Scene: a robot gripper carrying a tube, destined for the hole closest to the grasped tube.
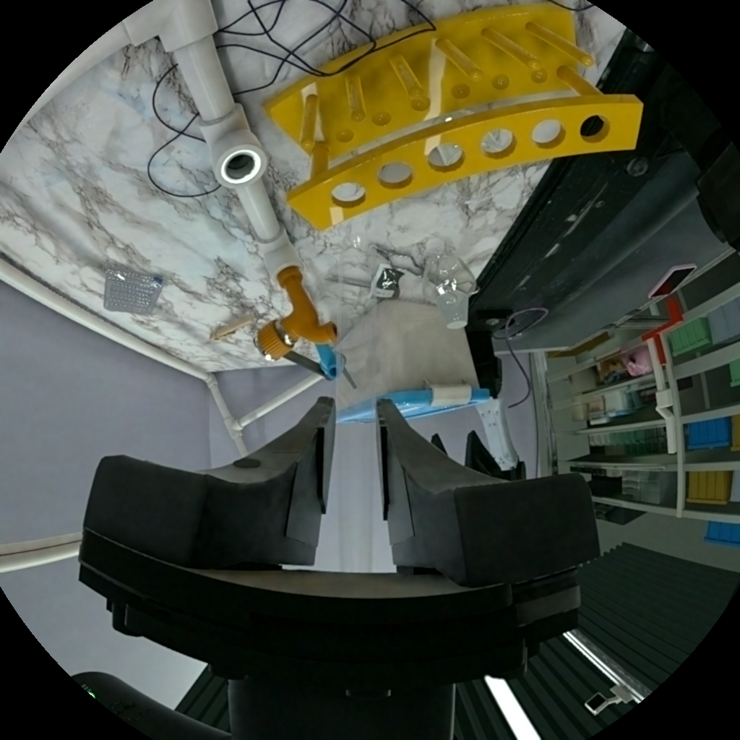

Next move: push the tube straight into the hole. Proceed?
Not yet. Swing the tube's rear end 5.6° to the right and 11.5° nearer to the camera, pivoting on its leading end. Shift the tube 4 mm to the left and 3 mm further from the camera. Then push it straight in.
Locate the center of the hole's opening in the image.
(348, 196)
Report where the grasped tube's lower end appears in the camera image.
(358, 234)
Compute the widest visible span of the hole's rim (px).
36
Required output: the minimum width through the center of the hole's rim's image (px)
25
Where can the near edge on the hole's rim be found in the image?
(347, 183)
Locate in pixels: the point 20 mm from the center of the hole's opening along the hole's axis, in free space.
(350, 218)
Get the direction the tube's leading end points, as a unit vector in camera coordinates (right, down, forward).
[0.01, -1.00, 0.03]
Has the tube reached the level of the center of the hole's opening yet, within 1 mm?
No
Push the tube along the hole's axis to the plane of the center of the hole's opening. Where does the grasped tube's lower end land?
(354, 191)
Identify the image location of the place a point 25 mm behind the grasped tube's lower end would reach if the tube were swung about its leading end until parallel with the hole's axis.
(362, 272)
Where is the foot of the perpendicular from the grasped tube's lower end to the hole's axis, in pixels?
(352, 238)
